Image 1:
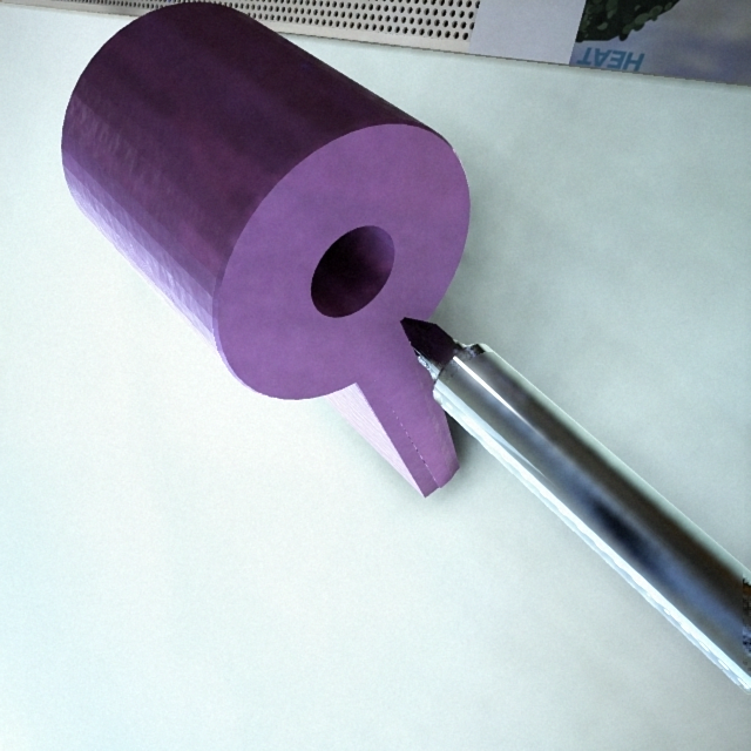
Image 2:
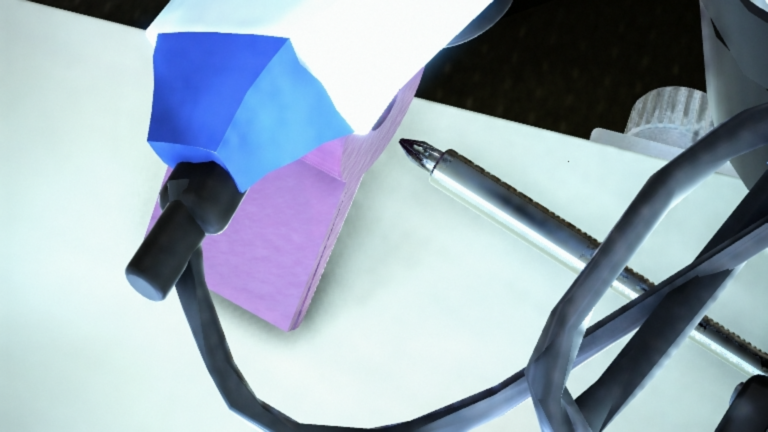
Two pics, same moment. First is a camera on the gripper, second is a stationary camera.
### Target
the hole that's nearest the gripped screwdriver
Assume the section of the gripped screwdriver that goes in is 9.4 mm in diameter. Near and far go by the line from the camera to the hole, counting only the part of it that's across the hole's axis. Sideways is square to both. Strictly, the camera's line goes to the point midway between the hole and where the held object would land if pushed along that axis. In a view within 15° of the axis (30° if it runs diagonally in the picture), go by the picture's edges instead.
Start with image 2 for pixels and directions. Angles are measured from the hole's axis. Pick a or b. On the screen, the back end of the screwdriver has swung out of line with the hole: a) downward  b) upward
a

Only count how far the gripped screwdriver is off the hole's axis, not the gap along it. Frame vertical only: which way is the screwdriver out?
Toward the bottom

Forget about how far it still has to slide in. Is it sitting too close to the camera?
No

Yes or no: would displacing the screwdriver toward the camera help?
Yes
